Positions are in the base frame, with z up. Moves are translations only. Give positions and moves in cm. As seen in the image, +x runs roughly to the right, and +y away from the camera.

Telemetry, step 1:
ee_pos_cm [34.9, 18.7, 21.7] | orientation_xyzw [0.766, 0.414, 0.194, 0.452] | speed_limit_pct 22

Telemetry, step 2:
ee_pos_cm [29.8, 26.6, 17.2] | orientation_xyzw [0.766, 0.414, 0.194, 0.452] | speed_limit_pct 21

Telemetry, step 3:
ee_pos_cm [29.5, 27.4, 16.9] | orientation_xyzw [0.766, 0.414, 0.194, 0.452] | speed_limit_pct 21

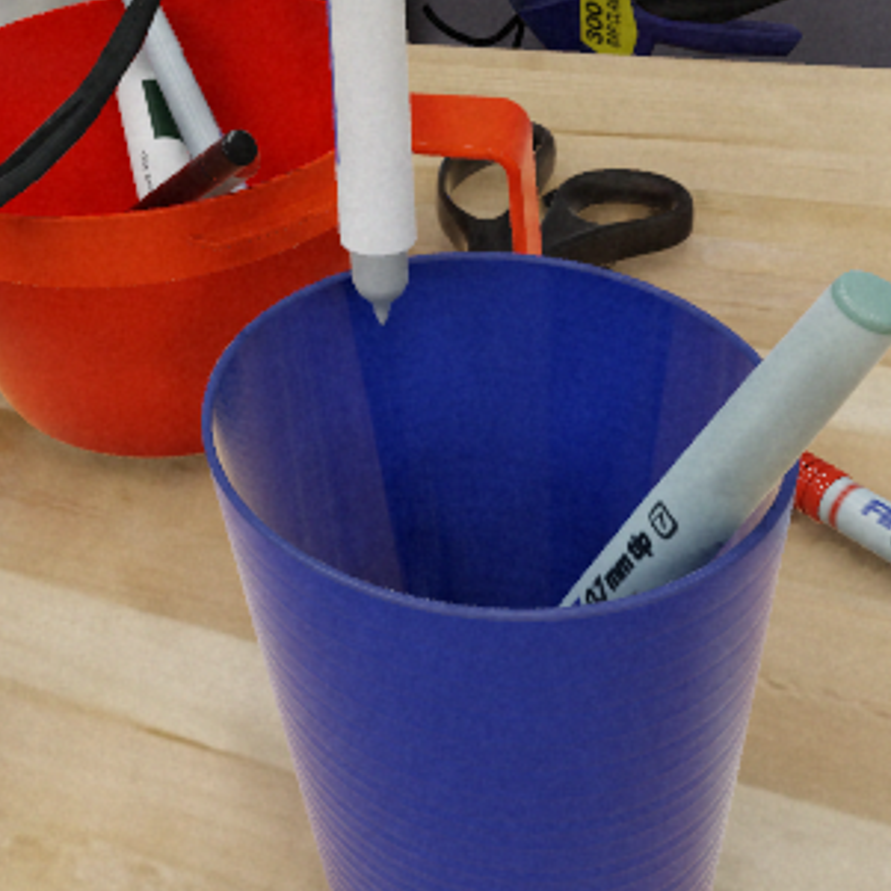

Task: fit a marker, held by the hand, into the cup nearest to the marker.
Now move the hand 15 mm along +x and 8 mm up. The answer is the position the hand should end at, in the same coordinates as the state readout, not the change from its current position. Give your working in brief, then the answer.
Now at [29.5, 27.4, 16.9]
Move by [1.5, 0.0, 0.8]
x: 29.5 + 1.5 = 31.0
y: 27.4 + 0.0 = 27.4
z: 16.9 + 0.8 = 17.7
So: [31.0, 27.4, 17.7]
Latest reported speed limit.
21%
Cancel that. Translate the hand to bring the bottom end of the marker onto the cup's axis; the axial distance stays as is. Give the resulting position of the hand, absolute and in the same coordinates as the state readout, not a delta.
[30.6, 25.3, 16.9]
